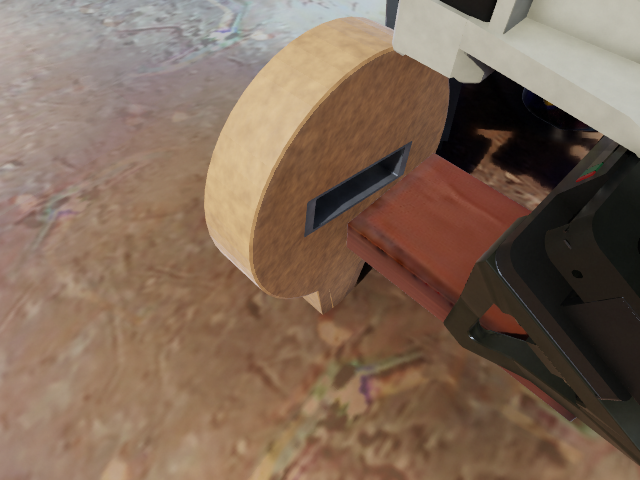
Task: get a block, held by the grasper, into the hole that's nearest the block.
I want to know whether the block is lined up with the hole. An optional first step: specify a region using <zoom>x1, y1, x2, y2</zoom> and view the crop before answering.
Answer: <zoom>190, 30, 490, 330</zoom>
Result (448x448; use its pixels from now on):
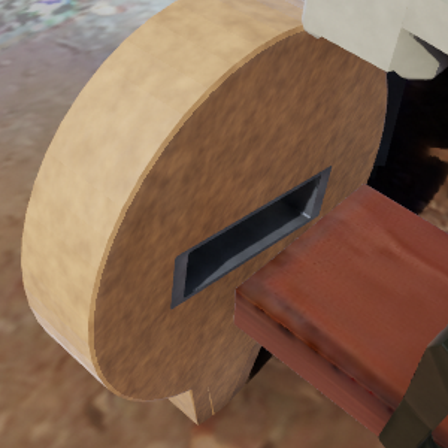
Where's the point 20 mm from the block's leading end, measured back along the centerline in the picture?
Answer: [349, 285]
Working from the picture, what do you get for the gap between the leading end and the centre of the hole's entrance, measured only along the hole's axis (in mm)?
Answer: 14
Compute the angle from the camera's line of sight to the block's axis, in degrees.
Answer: 68
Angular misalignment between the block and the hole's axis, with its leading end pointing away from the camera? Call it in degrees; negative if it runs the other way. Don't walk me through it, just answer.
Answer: -1
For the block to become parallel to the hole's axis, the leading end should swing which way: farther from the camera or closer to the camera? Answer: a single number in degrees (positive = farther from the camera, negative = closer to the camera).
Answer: +1
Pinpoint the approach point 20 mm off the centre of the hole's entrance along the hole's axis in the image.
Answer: [303, 266]
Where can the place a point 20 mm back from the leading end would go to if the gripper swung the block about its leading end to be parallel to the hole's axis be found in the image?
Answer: [349, 285]
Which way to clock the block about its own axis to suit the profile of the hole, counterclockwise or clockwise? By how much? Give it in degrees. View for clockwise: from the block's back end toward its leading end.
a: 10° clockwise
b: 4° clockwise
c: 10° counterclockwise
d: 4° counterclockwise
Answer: a
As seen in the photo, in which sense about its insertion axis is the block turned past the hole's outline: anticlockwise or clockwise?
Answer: anticlockwise
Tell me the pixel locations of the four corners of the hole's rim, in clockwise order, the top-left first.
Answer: [188, 253], [321, 174], [310, 218], [183, 298]
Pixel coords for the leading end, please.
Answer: [300, 251]
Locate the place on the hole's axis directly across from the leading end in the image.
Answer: [287, 256]
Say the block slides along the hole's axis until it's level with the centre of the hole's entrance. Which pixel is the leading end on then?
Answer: [268, 230]
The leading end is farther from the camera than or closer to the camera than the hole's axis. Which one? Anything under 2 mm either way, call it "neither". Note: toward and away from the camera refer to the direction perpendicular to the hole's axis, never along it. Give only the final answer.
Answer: farther
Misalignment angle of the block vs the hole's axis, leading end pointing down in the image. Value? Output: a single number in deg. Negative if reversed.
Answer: 0
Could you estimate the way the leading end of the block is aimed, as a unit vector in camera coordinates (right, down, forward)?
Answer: [-0.70, -0.56, 0.43]
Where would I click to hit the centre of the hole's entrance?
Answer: [255, 234]
